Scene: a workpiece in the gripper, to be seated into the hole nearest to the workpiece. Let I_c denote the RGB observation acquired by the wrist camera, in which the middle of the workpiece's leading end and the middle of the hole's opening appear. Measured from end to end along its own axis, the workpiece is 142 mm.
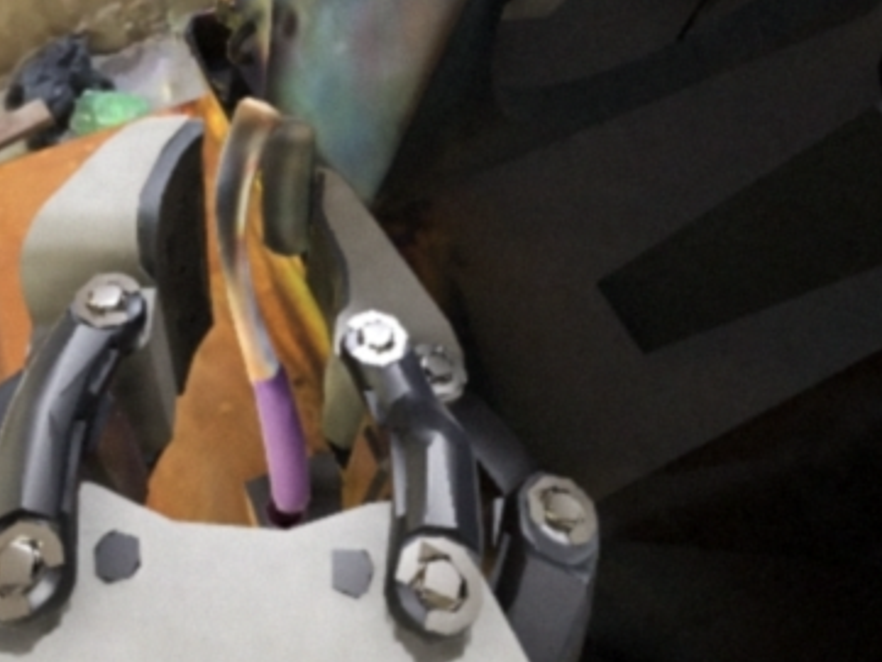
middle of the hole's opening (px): (285, 509)
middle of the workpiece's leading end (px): (291, 496)
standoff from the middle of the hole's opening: 0.5 mm
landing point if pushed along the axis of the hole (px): (291, 497)
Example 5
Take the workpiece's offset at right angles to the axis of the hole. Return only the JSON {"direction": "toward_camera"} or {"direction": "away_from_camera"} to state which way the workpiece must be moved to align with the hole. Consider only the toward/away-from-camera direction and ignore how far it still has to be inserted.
{"direction": "toward_camera"}
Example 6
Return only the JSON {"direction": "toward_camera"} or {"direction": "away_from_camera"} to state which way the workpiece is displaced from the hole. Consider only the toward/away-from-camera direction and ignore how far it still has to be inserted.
{"direction": "away_from_camera"}
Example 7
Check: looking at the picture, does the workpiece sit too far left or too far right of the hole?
Too far right
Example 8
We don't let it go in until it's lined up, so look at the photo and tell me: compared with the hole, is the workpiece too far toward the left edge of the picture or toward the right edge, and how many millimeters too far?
Toward the right edge, 2.6 mm
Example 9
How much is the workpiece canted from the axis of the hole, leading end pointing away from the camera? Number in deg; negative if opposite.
-1.4
